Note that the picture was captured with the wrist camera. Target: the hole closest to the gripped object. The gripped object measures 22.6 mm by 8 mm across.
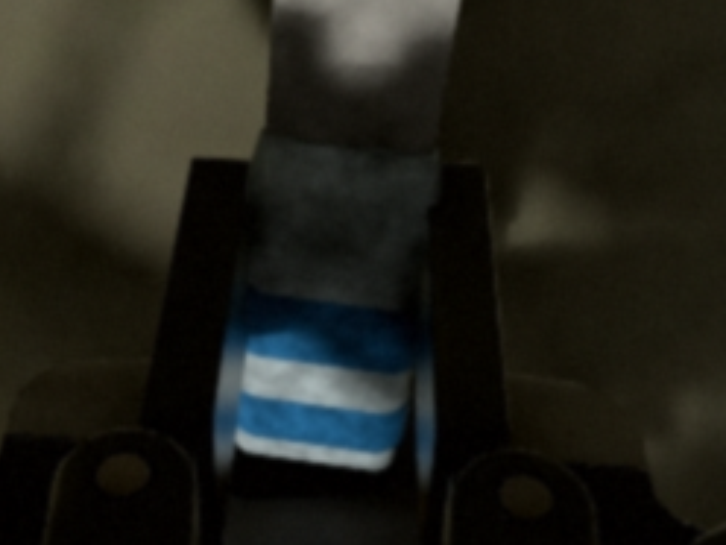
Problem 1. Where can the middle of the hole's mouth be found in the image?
(312, 468)
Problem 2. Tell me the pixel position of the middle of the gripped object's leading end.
(313, 450)
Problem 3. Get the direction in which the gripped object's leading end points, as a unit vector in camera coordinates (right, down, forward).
[-0.07, 0.78, 0.62]
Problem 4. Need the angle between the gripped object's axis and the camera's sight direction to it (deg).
36.5
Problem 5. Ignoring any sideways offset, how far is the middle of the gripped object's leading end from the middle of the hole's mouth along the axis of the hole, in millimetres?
4 mm
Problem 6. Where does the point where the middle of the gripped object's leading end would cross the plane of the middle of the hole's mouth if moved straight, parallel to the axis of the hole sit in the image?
(316, 471)
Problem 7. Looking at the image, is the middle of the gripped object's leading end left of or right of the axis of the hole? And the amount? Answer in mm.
0 mm
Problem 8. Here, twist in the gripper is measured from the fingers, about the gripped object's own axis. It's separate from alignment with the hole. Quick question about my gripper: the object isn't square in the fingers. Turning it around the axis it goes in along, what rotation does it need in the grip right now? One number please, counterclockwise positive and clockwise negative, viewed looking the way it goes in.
4.0°
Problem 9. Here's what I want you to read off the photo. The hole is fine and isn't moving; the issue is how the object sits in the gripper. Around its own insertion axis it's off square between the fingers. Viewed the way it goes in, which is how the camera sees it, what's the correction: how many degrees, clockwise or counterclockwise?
4.0 degrees counterclockwise
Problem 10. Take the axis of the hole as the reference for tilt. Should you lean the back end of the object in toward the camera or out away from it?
away
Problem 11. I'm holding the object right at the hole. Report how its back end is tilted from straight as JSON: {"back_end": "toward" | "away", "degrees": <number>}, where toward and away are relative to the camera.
{"back_end": "toward", "degrees": 2.6}
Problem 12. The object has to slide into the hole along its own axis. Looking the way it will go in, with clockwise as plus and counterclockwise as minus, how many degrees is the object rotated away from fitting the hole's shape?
+5.3°
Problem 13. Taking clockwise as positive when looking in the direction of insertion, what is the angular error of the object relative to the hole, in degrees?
5.3°
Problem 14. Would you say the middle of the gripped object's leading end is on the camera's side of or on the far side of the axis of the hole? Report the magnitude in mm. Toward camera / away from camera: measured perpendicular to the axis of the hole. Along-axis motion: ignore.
0 mm
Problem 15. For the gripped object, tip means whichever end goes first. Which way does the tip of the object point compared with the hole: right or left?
Left
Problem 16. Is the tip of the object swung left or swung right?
It's swung left.
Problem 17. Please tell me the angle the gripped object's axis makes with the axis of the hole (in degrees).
10.0
